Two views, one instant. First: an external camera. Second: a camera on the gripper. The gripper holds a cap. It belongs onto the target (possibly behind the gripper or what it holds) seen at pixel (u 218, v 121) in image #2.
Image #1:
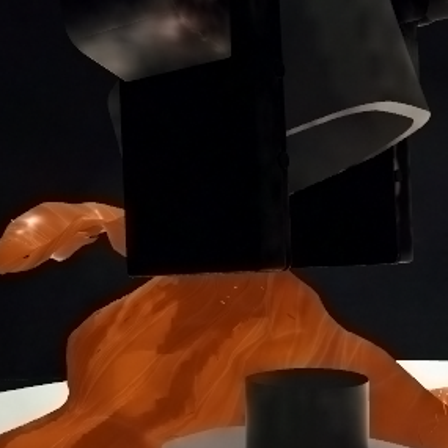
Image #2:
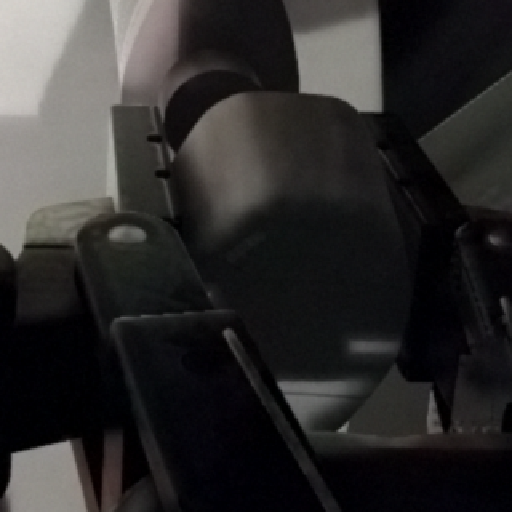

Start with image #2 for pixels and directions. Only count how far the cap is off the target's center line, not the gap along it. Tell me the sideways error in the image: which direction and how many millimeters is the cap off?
Right, 1.6 mm
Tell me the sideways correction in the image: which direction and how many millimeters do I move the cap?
Left, 1.6 mm
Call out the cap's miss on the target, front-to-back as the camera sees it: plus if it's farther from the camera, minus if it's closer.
+4.1 mm
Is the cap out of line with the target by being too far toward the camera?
No
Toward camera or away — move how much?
4.1 mm toward the camera.
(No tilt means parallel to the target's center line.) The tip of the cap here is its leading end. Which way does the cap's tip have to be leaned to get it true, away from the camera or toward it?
Away
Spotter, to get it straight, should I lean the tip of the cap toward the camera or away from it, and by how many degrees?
Away from the camera, 19°
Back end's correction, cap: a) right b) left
a
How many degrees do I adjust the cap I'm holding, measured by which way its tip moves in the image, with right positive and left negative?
-6°
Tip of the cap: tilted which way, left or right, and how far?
6° to the right
